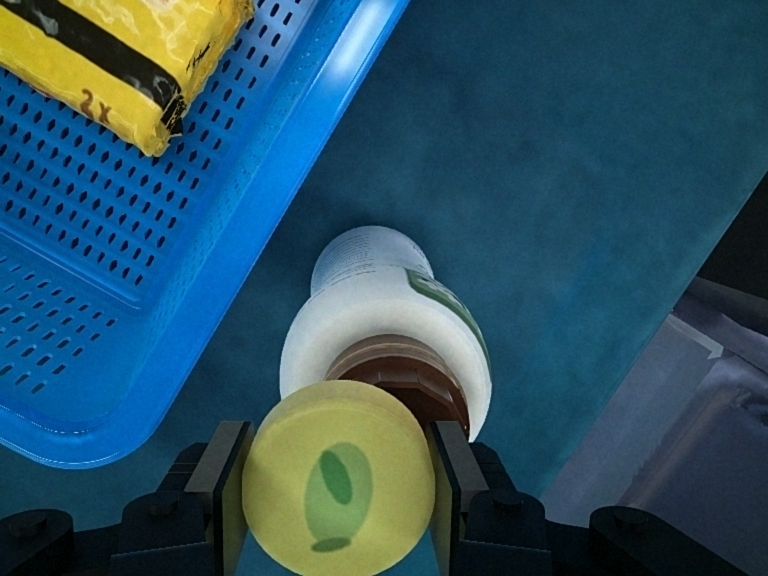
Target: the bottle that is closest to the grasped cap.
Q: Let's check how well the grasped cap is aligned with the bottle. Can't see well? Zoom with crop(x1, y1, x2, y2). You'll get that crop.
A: crop(70, 106, 540, 576)
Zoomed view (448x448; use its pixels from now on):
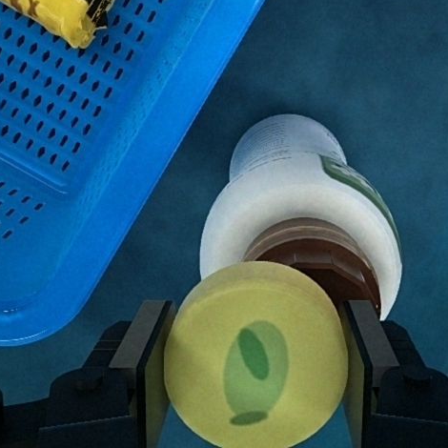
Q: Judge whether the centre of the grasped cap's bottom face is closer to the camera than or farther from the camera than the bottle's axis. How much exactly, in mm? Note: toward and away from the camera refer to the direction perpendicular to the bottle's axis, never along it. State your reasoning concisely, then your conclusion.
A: Leading end at (257, 340), bottle at (310, 328)
Gap along the axis ≈ 3.8 mm
Pushed straight on, it lands at (258, 333)
Its miss has a component of 2.0 px farther from the camera
Scale that way ≈ 3.91 px/mm
Offset = 2.0 / 3.91 = 0.5 mm
So: 0.5 mm farther
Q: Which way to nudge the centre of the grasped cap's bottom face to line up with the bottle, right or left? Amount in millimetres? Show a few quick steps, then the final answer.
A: Leading end at (257, 340), bottle at (310, 328)
Gap along the axis ≈ 3.8 mm
Pushed straight on, it lands at (258, 333)
Its miss has a component of 52.7 px left
Scale that way ≈ 4.16 px/mm
Offset = 52.7 / 4.16 = 12.7 mm
So: 12.7 mm right
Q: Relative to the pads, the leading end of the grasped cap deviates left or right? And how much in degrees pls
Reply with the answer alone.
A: 1° right
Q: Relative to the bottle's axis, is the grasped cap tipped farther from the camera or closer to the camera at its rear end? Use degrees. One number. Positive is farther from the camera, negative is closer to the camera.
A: 0
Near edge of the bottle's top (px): (308, 261)
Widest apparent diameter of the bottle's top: 140 px
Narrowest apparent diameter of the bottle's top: 130 px
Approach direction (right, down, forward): [-0.04, -0.18, 0.98]
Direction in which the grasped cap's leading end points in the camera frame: [-0.04, -0.17, 0.98]
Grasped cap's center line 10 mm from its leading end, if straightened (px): (256, 360)
